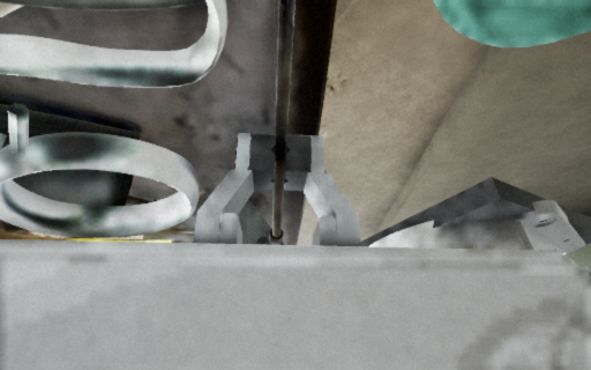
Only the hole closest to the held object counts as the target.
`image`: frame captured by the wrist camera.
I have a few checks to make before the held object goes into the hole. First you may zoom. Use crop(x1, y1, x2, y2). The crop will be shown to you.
crop(210, 160, 330, 280)
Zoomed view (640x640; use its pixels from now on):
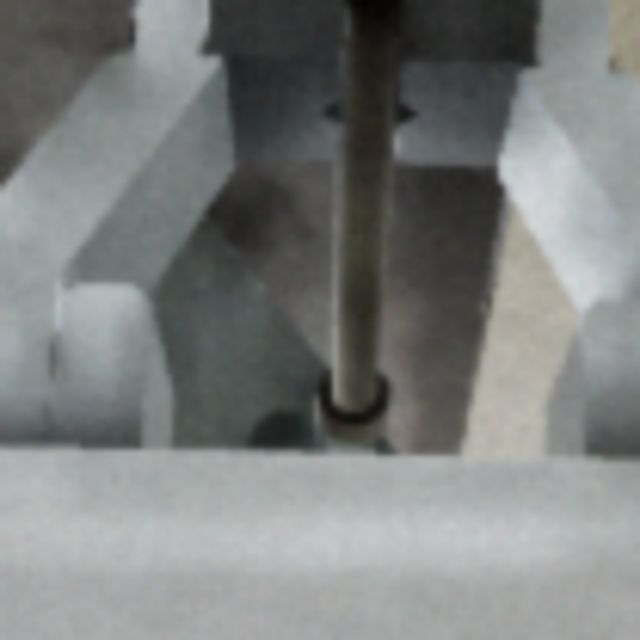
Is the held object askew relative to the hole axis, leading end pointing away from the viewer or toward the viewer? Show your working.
If it were straight, the held object would be seen about 21° from end-on
It's seen about 30° from end-on
Its back end leans 30 - 21 = 9° away from the viewer, so its leading end points toward the viewer
=> Toward
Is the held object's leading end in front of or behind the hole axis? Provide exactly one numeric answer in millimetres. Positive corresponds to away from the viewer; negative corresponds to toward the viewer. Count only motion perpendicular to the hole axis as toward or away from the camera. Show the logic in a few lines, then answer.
Leading end at (353,413), hole at (287,448)
Gap along the axis ≈ 2.1 mm
Pushed straight in, it lands at (352,419)
Its miss has a component of 29.5 px away from the viewer
Scale that way ≈ 8.82 px/mm
Offset = 29.5 / 8.82 = 3.3 mm
=> 3.3
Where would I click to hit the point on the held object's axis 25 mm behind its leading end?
(359,282)
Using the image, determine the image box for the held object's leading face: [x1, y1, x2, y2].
[316, 381, 389, 445]
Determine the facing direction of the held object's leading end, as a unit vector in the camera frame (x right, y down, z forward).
[-0.07, 0.62, 0.78]
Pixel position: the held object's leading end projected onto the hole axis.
(287,441)
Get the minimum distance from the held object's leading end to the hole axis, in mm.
7.7
